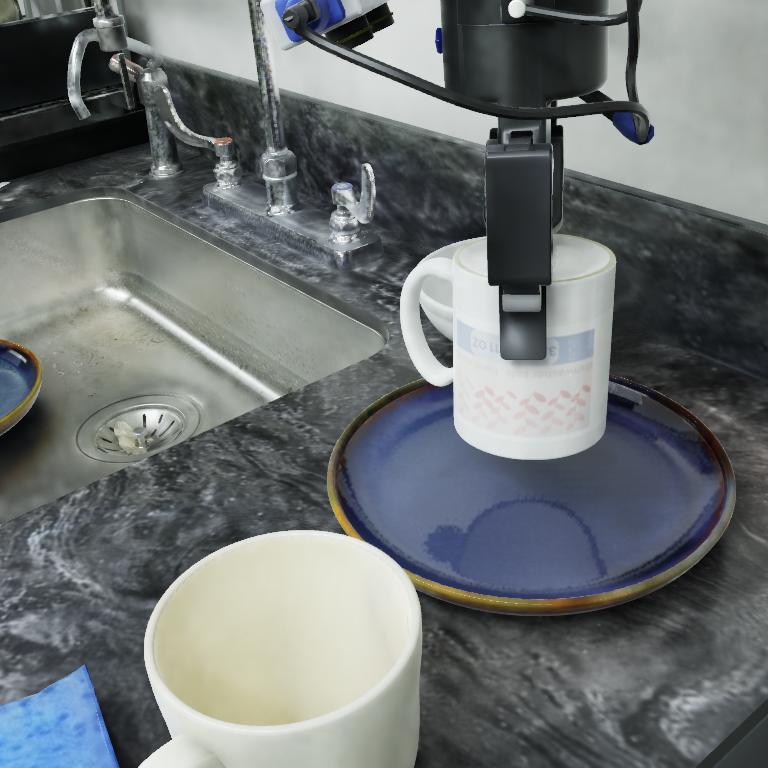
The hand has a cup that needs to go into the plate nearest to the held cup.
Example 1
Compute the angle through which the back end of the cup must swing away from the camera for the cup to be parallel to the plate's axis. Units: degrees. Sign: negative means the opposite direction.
-6
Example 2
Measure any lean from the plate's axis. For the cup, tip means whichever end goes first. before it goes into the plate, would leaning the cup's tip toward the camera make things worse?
yes
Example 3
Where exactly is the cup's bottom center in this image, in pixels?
[528, 423]
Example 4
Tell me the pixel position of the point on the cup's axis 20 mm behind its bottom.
[529, 390]
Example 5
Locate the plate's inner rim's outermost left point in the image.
[336, 456]
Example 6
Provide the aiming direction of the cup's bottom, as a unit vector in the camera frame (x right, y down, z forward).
[0.04, 0.90, 0.43]
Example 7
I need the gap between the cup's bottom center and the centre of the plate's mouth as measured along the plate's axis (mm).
24.8
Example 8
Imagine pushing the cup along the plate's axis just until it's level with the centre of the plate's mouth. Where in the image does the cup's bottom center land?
[528, 460]
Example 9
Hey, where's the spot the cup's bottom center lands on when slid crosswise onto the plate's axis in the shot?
[526, 424]
